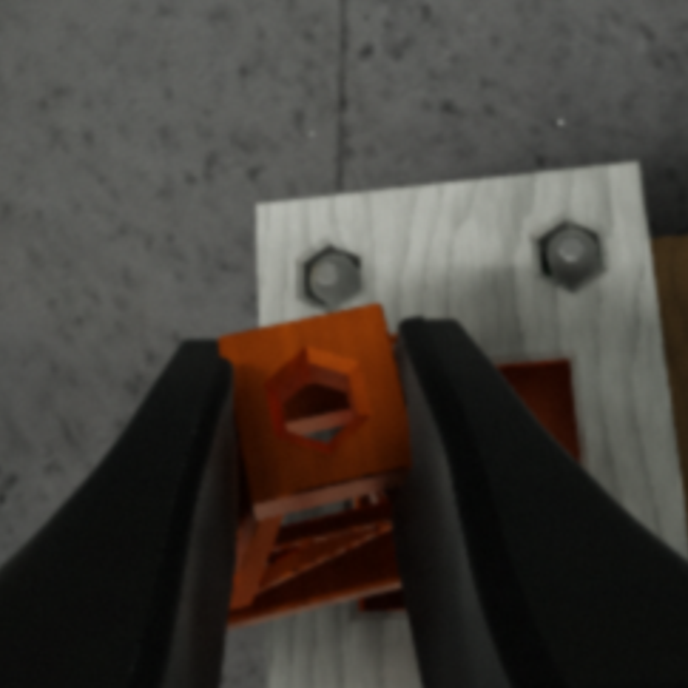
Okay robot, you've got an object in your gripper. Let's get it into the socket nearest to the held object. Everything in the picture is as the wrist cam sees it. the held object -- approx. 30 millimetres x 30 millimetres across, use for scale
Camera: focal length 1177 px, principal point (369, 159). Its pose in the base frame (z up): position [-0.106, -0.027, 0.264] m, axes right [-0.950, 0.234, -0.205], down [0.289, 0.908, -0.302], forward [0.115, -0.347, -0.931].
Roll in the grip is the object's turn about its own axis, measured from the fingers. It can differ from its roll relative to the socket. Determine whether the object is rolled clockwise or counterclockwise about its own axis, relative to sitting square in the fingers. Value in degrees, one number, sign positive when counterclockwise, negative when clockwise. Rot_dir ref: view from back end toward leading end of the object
+11
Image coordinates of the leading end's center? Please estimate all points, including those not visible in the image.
(315, 483)
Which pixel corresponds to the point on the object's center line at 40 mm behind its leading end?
(317, 401)
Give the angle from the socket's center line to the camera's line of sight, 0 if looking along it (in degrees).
8°
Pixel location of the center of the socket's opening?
(464, 483)
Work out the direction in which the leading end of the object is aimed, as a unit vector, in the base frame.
[0.28, 0.09, -0.96]
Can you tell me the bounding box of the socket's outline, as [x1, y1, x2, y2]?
[341, 352, 600, 616]
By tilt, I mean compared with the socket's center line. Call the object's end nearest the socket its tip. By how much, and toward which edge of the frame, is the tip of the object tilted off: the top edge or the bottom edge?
9° toward the bottom edge
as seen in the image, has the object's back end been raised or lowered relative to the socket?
it's been raised.
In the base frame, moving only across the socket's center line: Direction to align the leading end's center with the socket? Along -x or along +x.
-x
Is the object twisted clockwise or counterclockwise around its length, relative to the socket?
counterclockwise
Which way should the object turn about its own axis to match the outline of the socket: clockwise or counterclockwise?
clockwise
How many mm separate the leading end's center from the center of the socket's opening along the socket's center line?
Hard to tell from nearly end-on: about 0 to 13 mm. A look from the side would settle it.
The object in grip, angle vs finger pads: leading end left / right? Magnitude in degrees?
0°
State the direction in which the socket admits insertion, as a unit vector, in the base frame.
[0.00, 0.00, -1.00]
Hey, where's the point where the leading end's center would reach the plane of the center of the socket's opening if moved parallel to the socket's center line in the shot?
(330, 486)
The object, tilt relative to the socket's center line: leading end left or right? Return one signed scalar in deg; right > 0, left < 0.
-14
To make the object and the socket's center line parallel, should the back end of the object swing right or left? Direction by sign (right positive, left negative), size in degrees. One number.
-14
